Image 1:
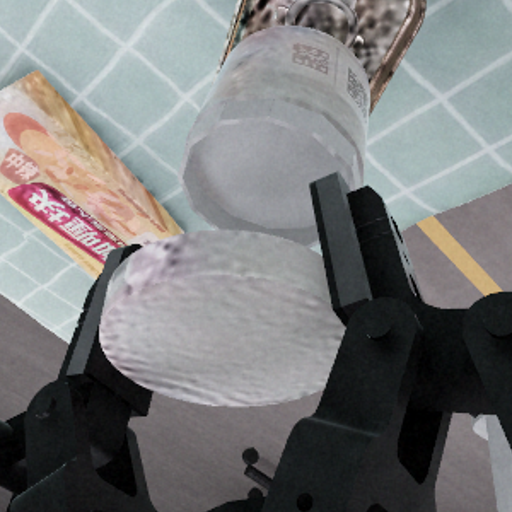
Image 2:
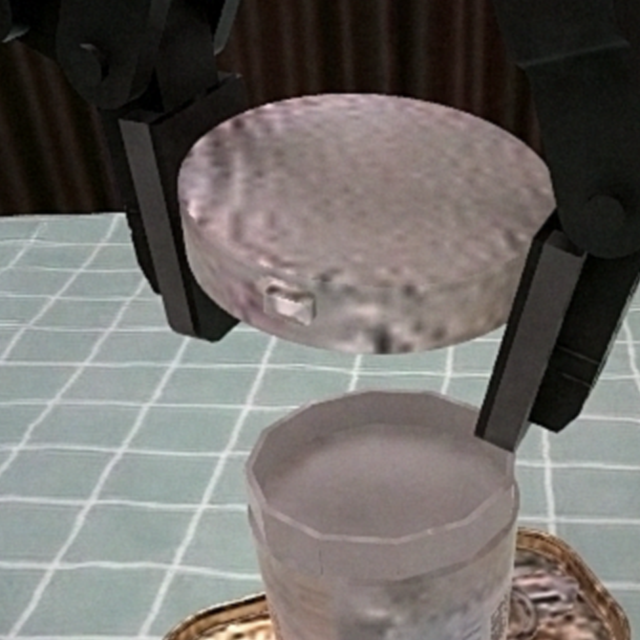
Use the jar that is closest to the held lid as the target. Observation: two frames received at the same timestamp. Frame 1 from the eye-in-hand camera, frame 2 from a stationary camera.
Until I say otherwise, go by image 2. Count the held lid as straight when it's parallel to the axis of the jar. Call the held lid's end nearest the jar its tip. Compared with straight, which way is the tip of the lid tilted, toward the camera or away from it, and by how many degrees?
Away from the camera, 10°
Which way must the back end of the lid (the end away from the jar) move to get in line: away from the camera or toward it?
Away from the camera
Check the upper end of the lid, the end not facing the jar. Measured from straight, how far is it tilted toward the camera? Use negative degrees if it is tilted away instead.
10°
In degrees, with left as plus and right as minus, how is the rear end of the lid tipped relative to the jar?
-4°
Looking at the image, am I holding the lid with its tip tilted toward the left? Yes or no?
Yes
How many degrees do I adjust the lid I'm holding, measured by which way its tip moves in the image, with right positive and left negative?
4°
